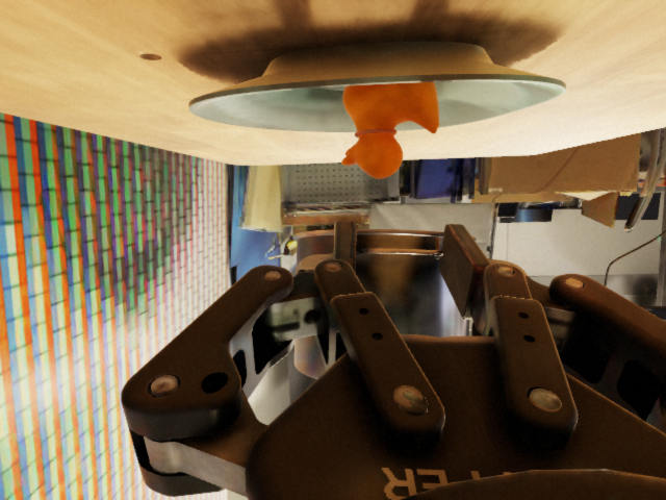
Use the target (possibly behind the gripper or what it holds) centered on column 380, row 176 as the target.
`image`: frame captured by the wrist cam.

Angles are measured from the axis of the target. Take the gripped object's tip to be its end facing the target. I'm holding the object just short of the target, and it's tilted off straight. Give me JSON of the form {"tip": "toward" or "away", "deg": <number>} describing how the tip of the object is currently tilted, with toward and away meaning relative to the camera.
{"tip": "away", "deg": 11}
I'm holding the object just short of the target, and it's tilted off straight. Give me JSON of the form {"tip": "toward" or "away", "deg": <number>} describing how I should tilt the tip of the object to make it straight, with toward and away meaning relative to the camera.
{"tip": "toward", "deg": 11}
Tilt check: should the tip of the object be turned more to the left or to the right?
left
